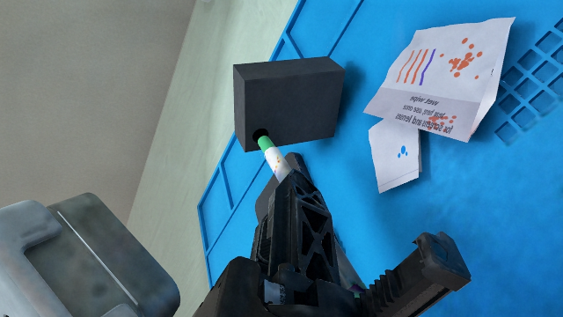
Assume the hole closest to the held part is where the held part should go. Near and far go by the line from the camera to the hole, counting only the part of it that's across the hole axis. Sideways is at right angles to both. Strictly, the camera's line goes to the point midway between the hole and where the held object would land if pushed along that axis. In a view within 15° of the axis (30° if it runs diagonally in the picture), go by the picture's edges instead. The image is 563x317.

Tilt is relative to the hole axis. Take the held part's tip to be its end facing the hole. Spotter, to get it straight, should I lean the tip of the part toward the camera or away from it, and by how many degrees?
Away from the camera, 10°
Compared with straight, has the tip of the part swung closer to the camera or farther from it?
closer
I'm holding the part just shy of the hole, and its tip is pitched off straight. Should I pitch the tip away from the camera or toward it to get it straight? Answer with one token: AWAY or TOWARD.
AWAY
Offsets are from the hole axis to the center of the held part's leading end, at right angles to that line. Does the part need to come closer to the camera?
No.
